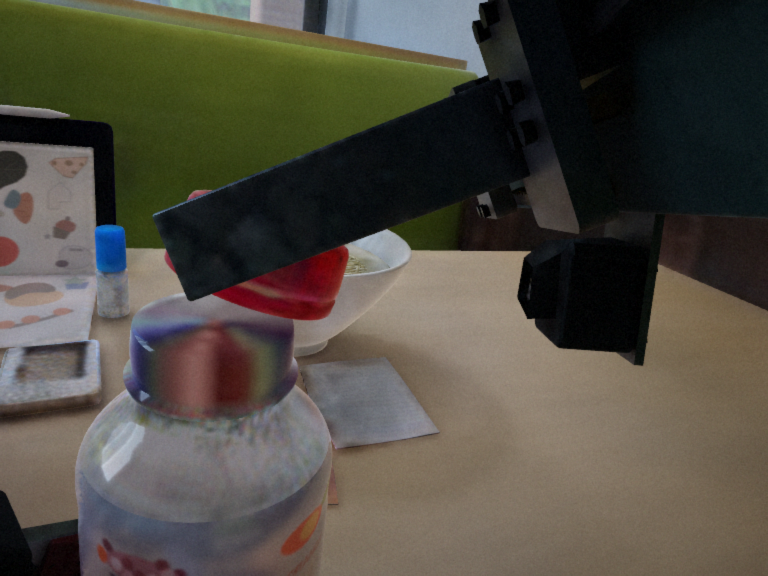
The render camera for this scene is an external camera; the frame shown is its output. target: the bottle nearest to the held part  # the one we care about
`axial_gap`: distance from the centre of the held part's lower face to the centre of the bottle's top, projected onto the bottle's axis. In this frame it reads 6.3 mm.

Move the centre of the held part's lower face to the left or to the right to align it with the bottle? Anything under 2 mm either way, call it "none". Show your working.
Leading end at (250, 284), bottle at (216, 320)
Gap along the axis ≈ 6.3 mm
Pushed straight on, it lands at (249, 307)
Its miss has a component of 32.7 px to the right
Scale that way ≈ 4.33 px/mm
Offset = 32.7 / 4.33 = 7.6 mm
So: left

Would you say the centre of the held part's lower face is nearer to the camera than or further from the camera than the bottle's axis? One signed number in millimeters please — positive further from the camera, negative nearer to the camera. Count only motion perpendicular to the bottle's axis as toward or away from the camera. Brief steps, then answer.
Leading end at (250, 284), bottle at (216, 320)
Gap along the axis ≈ 6.3 mm
Pushed straight on, it lands at (249, 307)
Its miss has a component of 13.0 px further from the camera
Scale that way ≈ 1.77 px/mm
Offset = 13.0 / 1.77 = 7.3 mm
So: 7.3

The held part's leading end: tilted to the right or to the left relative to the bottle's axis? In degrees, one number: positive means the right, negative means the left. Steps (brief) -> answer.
Leading end at (250, 284)
10 mm back along its center line: (264, 246)
If it were straight, that would be at (252, 245)
The difference has a component of 12.5 px to the right
At about 4.3 px/mm, that's 12.5 / 4.3 = 2.9 mm
Its top leans asin(2.9 / 10) = 17° that way, so its leading end points to the left
So: -17

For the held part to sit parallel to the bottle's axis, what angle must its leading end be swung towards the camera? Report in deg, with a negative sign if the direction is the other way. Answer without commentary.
-7

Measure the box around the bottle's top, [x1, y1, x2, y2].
[130, 290, 294, 357]

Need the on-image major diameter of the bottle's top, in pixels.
163 px

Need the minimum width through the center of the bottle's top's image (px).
68 px

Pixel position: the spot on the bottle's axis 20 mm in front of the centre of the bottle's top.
(218, 237)

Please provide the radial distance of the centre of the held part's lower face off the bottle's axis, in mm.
10.5 mm
